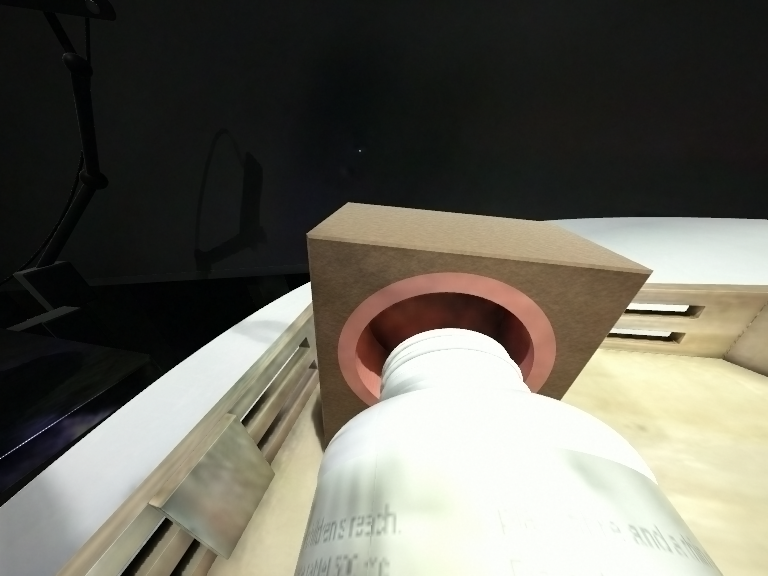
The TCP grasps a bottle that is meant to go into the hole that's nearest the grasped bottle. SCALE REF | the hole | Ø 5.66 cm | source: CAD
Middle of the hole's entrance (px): (440, 366)
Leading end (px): (445, 372)
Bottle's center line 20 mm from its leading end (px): (459, 451)
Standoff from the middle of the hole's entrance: 8 mm
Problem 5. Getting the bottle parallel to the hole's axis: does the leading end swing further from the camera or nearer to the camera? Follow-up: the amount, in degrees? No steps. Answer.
Further, 3.7°
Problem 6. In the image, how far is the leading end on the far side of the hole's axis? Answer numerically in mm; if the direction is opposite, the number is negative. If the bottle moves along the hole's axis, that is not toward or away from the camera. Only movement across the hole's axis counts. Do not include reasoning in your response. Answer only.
-6
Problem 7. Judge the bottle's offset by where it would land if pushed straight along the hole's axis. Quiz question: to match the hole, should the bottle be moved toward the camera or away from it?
Away from it
